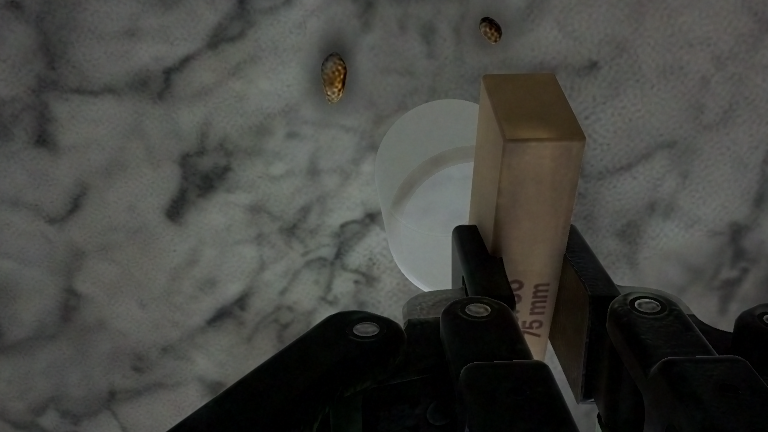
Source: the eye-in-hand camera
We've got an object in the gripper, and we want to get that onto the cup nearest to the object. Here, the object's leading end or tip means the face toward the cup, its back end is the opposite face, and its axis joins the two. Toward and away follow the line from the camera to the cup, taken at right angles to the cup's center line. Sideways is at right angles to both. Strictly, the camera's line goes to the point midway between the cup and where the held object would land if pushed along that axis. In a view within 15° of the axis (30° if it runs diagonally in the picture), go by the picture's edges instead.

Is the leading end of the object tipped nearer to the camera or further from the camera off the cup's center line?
nearer
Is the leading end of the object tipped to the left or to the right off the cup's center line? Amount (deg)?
6 degrees right
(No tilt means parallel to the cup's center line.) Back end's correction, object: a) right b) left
a
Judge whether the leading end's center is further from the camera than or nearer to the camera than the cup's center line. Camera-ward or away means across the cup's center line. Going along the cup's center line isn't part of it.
nearer
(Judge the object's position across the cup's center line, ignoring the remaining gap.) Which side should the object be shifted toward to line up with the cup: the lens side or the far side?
the far side
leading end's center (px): x=499, y=223
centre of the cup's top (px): x=472, y=230
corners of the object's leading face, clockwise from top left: x=481, y=72, x=555, y=71, x=514, y=339, x=456, y=342
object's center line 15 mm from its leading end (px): x=512, y=267
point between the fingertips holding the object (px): x=508, y=264
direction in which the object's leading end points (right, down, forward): [-0.06, -0.60, 0.80]
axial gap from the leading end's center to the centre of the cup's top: 27.6 mm
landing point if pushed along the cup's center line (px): x=477, y=180
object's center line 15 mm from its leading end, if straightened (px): x=514, y=252
